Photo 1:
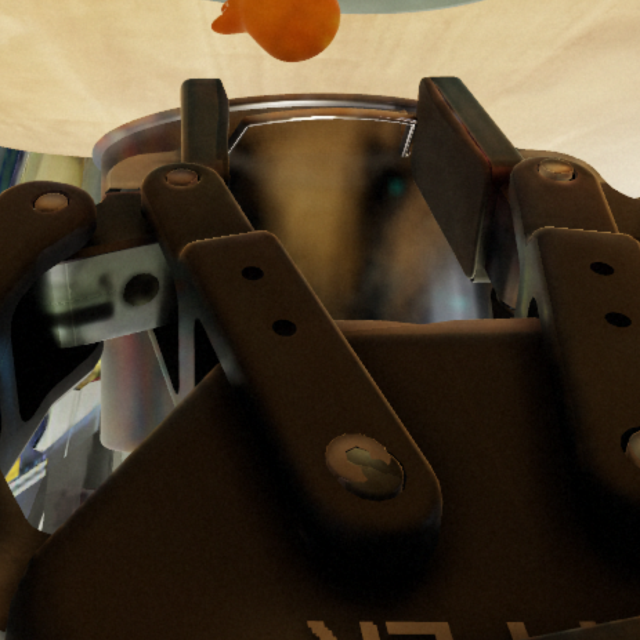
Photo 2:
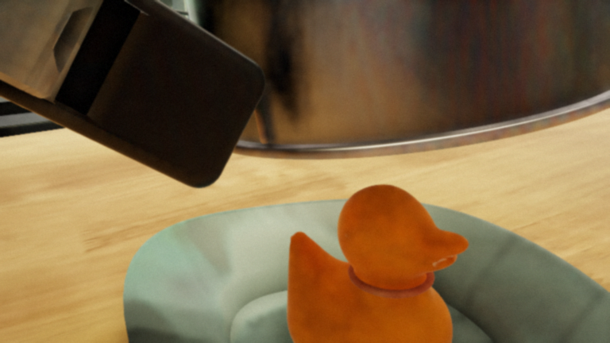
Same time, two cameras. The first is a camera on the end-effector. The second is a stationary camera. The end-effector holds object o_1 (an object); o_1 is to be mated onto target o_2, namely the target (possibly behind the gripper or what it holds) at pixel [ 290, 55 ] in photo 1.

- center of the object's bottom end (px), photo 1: [284, 151]
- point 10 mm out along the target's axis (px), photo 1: [287, 95]
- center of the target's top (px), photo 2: [383, 192]
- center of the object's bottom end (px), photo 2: [406, 96]
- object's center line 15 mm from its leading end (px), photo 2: [398, 32]
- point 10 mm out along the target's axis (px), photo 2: [384, 153]
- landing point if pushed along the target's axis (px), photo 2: [402, 186]
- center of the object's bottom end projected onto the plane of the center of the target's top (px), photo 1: [289, 62]

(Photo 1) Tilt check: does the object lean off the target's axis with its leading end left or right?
left

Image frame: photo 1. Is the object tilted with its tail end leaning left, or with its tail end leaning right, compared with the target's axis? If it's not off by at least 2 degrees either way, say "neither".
right

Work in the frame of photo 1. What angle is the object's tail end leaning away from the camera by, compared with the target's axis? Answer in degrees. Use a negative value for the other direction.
-6

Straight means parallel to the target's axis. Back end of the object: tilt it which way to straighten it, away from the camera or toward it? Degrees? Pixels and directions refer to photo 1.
Away from the camera, 6°

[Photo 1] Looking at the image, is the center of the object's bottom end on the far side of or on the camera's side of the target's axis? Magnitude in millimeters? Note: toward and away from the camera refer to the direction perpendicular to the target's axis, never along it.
far side, 6 mm

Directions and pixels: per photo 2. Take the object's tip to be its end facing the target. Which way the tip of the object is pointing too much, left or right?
It points too much to the right.

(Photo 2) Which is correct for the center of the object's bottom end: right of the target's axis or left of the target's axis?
right

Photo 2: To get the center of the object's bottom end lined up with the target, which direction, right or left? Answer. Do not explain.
left
